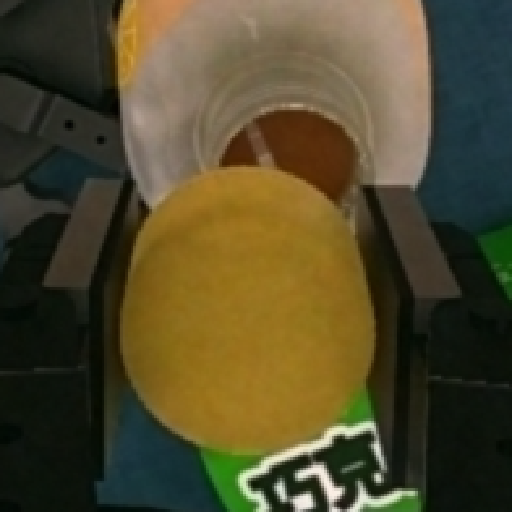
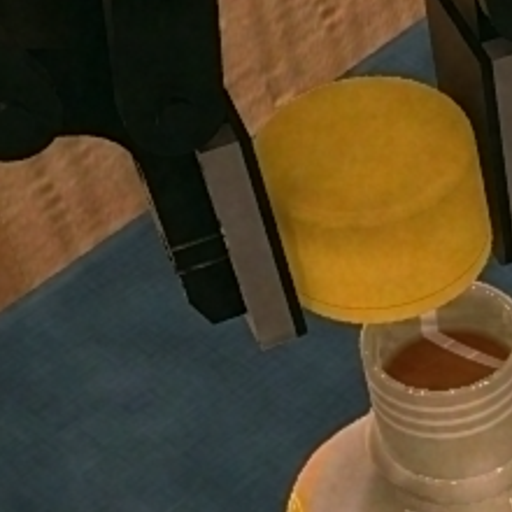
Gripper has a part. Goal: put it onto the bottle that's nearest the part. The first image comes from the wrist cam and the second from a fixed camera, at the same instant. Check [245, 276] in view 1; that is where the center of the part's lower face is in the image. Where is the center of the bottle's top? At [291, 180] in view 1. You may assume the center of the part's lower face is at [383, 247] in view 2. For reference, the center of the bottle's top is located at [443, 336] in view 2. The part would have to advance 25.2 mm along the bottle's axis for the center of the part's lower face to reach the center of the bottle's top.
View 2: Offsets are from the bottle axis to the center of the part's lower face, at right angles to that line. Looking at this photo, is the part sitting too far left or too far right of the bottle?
It's sitting too far left.
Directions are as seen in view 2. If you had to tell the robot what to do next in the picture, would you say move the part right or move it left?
I'd say move it right.
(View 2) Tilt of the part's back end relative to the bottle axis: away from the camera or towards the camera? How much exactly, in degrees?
away, 1.2 degrees
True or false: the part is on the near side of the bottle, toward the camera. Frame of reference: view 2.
True
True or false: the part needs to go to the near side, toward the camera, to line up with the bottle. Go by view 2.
False
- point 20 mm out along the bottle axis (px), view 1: [301, 232]
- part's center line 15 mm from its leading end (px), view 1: [246, 327]
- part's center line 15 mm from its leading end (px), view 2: [365, 164]
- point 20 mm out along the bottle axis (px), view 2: [428, 240]
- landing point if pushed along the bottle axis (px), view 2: [405, 369]
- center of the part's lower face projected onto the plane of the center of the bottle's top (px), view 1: [240, 204]
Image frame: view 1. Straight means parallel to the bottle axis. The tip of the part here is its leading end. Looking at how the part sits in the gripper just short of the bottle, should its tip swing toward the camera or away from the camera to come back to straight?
Its tip should swing 1.8° toward the camera.
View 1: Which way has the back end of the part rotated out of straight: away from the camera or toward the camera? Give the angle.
Toward the camera, 1.8°
